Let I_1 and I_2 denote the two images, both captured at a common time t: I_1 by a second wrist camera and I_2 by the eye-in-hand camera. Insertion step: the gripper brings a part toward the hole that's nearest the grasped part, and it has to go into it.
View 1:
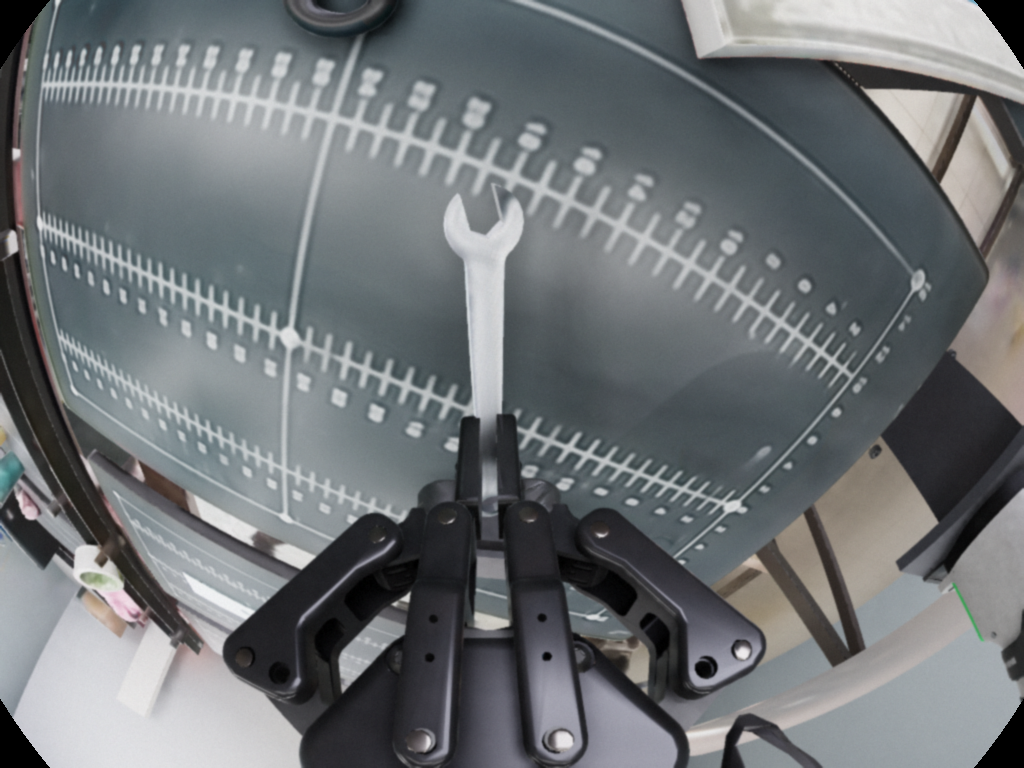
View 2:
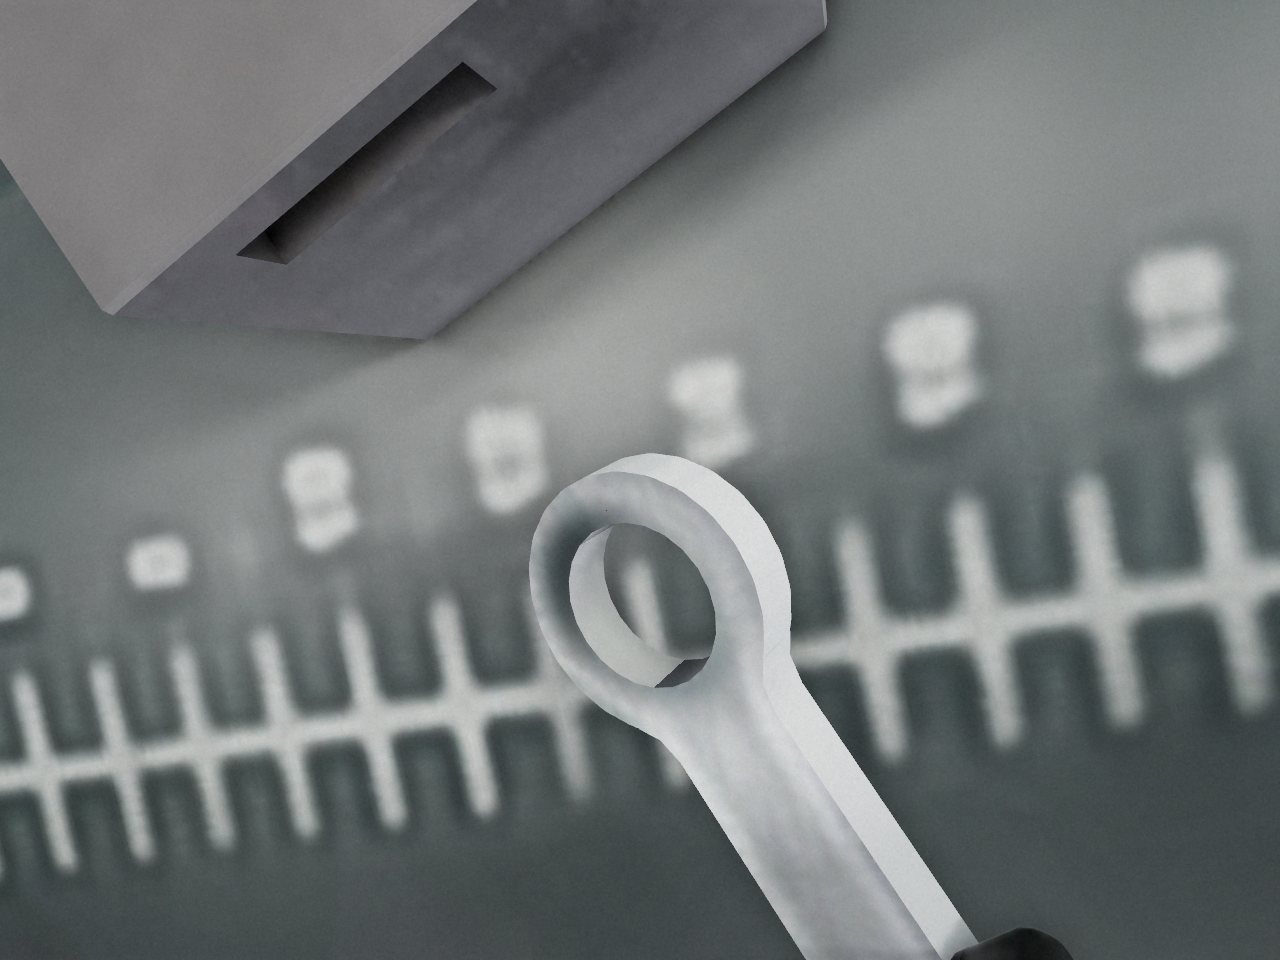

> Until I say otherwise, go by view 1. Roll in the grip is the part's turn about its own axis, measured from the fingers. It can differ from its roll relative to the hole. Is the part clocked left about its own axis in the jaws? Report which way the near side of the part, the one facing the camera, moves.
no

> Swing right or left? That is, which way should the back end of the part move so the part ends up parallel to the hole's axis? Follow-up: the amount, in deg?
left, 1°

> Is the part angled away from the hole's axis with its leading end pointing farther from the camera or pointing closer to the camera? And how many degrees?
farther, 1°

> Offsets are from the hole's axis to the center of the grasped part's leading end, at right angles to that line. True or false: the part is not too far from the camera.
False

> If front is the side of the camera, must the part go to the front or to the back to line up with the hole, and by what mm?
To the front, 2.6 mm.

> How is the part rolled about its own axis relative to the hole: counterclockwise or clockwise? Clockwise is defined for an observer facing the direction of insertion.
counterclockwise
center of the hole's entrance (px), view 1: (490,545)
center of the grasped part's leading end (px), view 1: (490,512)
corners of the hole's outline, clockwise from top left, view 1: (473,539), (509,542), (508,551), (471,548)
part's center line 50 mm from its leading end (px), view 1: (487,425)
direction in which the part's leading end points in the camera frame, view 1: [-0.01, 0.82, 0.57]
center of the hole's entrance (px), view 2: (367,170)
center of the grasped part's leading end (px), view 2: (583,478)
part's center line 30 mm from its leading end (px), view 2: (861,902)
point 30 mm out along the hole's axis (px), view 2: (657,595)
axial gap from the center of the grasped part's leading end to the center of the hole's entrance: 21.9 mm
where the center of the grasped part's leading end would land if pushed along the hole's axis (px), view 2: (381,184)
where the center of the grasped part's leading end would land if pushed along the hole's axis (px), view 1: (492,541)
